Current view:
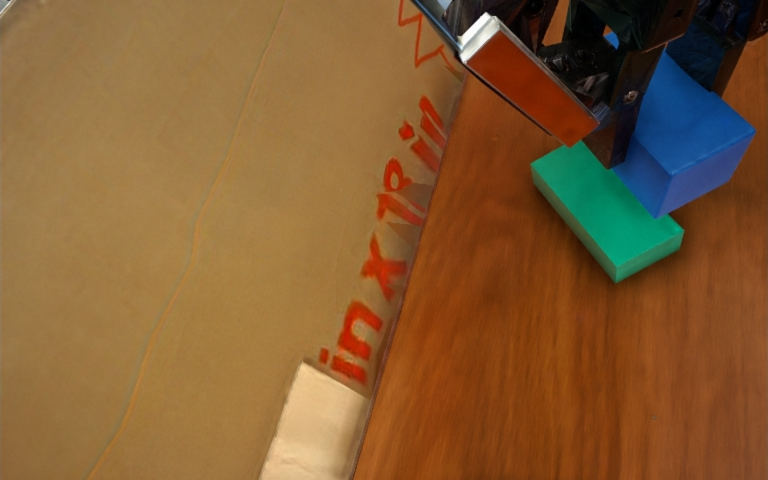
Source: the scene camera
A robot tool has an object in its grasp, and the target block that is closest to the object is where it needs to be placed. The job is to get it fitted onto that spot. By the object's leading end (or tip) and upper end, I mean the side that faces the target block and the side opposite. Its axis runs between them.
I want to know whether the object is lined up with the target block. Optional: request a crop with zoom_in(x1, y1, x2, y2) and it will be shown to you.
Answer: zoom_in(388, 40, 768, 420)
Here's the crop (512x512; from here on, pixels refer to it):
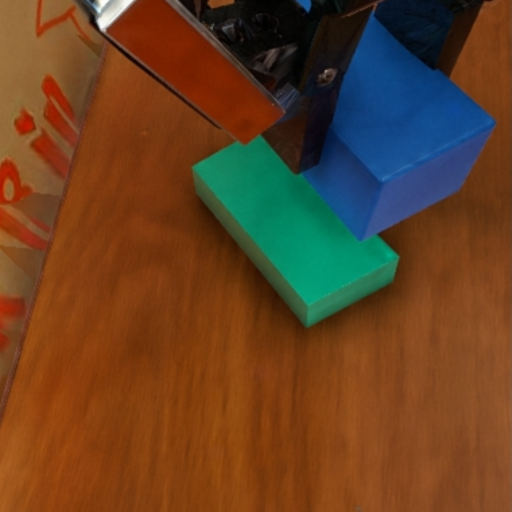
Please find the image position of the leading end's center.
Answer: [337, 139]
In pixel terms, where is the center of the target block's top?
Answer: [286, 207]
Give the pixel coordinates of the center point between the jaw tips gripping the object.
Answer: [341, 114]
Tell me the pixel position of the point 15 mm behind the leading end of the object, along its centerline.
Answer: [345, 105]
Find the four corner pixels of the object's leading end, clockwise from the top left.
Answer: [231, 94], [318, 48], [461, 191], [359, 244]
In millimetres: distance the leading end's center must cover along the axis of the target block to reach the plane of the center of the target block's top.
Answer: 17.8 mm
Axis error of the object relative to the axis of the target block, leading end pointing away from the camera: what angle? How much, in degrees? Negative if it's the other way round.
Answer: 4
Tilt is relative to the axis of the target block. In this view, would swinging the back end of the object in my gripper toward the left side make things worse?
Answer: No
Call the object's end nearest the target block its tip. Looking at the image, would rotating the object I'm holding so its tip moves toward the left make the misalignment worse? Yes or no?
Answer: Yes
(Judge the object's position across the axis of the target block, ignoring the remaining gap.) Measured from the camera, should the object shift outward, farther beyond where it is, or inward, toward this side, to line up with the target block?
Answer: Inward
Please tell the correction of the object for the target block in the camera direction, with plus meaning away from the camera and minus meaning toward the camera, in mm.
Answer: -11.3 mm
